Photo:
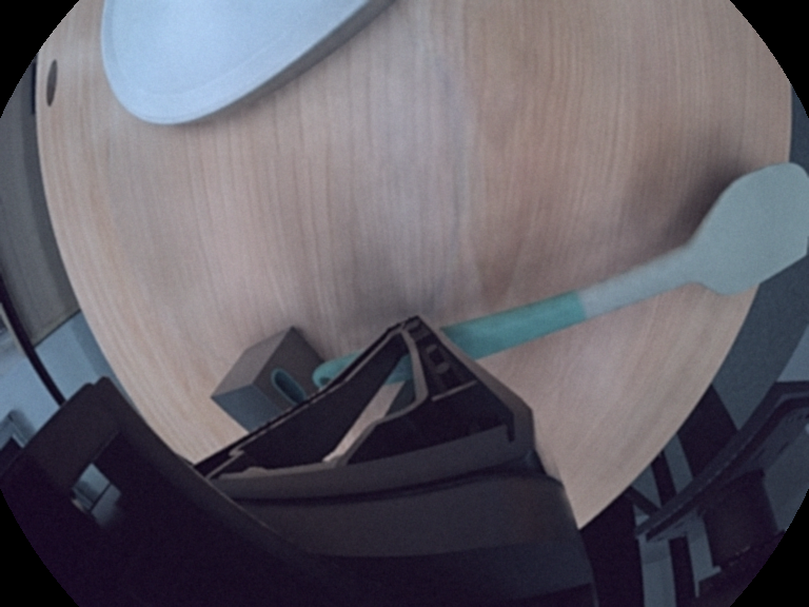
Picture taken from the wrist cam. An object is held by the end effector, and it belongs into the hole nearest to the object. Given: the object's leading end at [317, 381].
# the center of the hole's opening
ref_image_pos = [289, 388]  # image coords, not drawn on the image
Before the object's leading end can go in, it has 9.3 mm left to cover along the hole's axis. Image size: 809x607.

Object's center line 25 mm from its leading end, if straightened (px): [361, 368]
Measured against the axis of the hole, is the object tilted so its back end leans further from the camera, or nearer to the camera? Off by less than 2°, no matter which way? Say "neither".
neither
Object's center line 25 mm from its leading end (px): [361, 370]
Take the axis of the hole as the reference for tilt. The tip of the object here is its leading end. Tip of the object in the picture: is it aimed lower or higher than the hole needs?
higher
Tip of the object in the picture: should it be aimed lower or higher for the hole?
lower
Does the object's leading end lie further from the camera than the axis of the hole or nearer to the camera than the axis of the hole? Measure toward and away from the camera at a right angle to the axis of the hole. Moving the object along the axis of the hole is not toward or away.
Further
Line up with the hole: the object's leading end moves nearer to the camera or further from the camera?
Nearer
